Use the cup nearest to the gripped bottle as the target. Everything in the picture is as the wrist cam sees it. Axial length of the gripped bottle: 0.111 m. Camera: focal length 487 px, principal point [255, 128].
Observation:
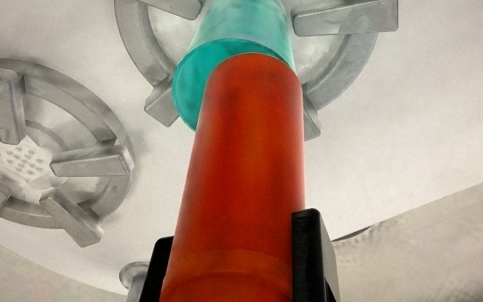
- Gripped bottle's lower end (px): [253, 93]
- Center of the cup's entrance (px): [235, 97]
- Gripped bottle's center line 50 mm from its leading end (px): [243, 191]
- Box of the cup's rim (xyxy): [174, 42, 296, 144]
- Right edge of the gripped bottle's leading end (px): [301, 100]
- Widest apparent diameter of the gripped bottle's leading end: 97 px
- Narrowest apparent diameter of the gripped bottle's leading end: 80 px
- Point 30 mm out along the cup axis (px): [227, 147]
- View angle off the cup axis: 34.1°
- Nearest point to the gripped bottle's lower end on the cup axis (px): [234, 102]
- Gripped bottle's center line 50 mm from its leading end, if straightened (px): [243, 189]
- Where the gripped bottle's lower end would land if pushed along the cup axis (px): [254, 89]
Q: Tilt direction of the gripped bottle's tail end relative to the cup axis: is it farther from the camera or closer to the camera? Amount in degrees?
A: Farther, 1.0°
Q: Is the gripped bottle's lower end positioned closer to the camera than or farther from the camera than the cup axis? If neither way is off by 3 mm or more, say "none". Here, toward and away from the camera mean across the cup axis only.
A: Closer
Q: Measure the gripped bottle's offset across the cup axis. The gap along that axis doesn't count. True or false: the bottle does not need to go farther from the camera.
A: False
